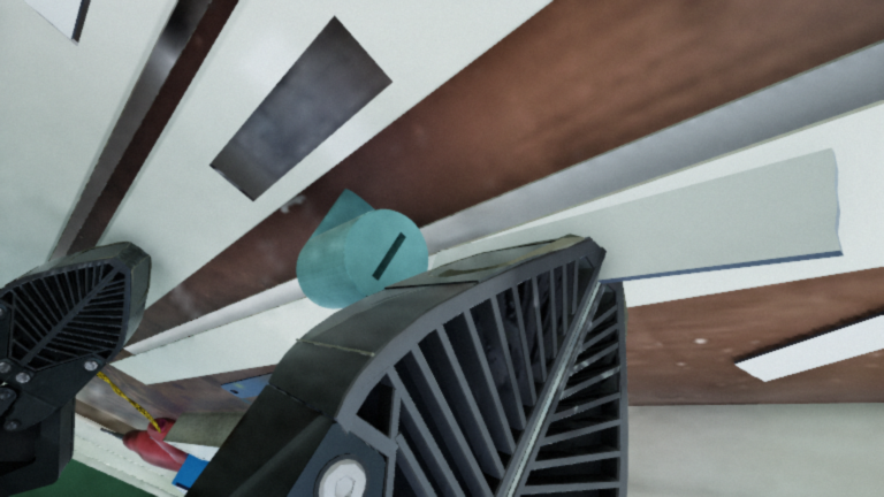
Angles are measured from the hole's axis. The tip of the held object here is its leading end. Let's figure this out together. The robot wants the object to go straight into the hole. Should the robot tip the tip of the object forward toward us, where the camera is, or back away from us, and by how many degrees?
Back away from us, 1.5 degrees.
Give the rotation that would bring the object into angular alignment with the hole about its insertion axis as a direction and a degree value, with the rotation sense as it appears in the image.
clockwise 8.0 deg
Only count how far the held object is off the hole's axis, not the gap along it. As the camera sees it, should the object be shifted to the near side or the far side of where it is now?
the near side
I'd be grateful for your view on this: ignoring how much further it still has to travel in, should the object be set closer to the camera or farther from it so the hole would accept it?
closer
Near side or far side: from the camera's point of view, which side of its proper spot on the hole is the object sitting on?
Far side
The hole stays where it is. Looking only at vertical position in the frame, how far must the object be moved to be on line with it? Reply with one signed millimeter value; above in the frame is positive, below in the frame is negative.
+7.5 mm
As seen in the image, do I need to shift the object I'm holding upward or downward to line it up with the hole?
upward
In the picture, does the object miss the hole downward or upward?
It misses downward in the picture.
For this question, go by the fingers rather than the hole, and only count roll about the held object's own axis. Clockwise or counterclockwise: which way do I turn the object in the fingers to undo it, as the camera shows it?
clockwise
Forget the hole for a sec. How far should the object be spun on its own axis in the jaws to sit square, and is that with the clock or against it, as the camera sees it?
9.2 degrees with the clock
